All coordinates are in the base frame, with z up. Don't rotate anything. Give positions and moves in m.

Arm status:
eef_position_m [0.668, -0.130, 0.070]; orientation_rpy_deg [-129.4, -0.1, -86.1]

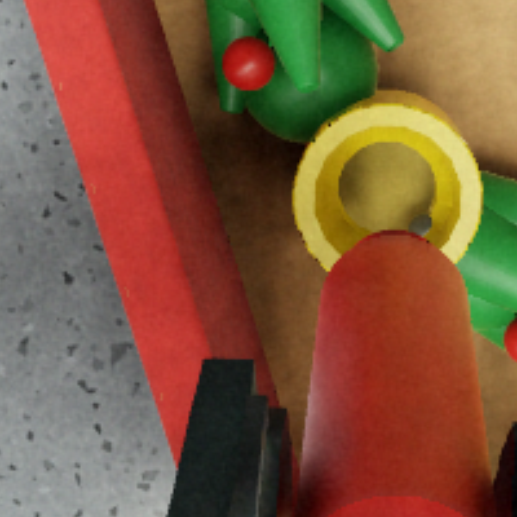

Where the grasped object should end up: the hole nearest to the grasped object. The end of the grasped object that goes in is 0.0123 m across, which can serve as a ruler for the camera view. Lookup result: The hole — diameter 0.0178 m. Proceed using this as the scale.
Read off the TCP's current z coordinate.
0.070 m
